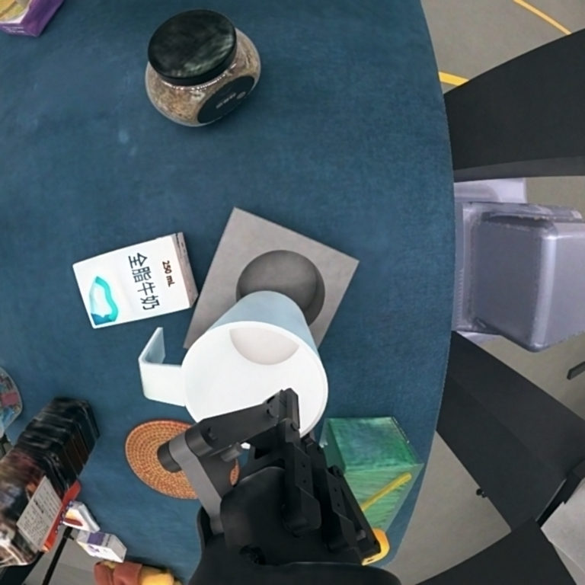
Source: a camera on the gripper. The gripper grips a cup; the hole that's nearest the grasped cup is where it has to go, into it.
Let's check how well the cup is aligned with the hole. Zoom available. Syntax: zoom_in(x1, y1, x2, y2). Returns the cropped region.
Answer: zoom_in(150, 190, 430, 470)
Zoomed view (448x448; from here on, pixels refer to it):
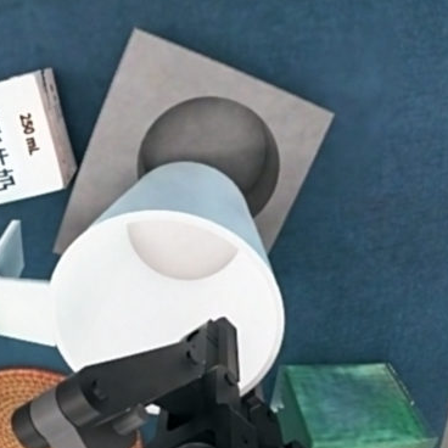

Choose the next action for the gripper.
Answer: Tilt the cup's rear end 6° right and 4° to the far side, pivoting on its leading end. Shift the cup 17.0 mm right and 26.3 mm to the near side. Then slide it straight in.
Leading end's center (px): [186, 224]
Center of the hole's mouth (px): [209, 168]
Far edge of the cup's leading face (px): [197, 281]
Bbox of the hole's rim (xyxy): [137, 96, 279, 234]
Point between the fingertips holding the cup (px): [220, 351]
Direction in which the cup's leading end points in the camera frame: [-0.01, -0.21, 0.98]
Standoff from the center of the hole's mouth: 4.6 mm
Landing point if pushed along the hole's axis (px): [185, 221]
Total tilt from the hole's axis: 7°
